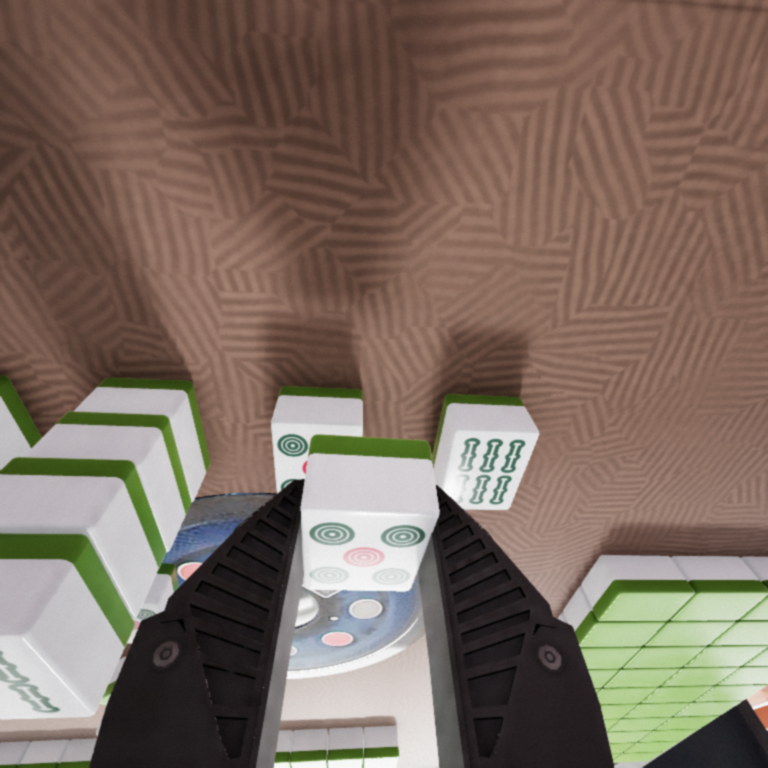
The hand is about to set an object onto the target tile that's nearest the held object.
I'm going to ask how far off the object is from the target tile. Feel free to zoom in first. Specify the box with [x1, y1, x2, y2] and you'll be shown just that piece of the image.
[150, 260, 530, 640]
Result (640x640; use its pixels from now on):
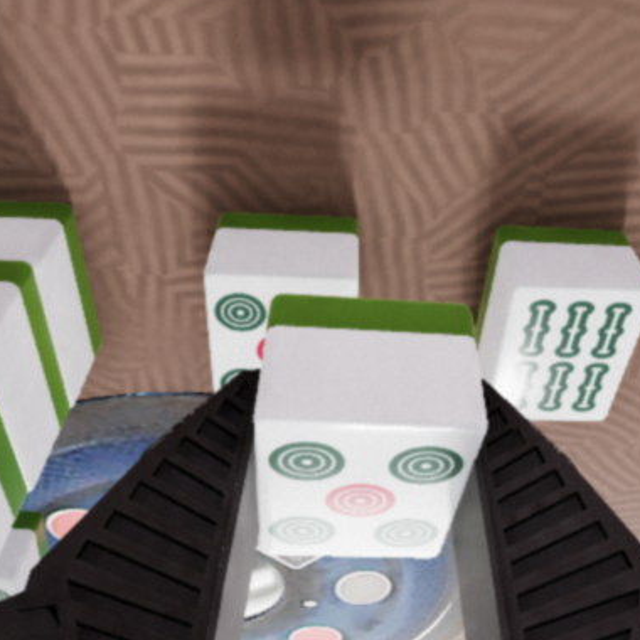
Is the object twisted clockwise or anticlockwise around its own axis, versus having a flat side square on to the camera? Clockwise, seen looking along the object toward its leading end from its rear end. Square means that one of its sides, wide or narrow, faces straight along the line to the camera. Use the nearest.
Clockwise
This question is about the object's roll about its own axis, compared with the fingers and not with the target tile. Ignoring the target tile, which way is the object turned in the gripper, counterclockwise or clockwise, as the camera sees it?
It's turned clockwise in the gripper.
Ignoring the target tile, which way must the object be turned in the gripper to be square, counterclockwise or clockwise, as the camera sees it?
It must be turned counterclockwise in the gripper.
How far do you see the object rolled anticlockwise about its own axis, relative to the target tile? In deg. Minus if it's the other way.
-1
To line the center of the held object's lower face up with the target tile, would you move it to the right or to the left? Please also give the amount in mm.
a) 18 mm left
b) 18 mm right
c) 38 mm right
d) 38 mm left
a
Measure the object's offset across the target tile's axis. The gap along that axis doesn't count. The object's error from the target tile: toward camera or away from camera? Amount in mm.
Toward camera, 21 mm.
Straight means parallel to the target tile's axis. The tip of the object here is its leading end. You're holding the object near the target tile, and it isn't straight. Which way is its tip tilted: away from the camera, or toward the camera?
toward
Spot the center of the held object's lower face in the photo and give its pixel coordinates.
(361, 377)
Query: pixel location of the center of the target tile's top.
(281, 351)
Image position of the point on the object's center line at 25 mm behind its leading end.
(360, 500)
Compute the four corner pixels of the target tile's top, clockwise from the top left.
(201, 271), (359, 277), (348, 418), (214, 415)
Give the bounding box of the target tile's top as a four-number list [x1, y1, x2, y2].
[201, 271, 359, 418]
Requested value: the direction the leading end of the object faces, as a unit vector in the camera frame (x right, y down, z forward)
[-0.03, -0.66, 0.76]
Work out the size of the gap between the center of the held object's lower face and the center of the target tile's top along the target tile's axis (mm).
26 mm
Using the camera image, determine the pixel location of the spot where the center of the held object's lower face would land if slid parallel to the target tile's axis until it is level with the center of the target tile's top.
(360, 290)
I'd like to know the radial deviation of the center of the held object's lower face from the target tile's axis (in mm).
28 mm
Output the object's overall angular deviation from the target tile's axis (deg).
7 degrees
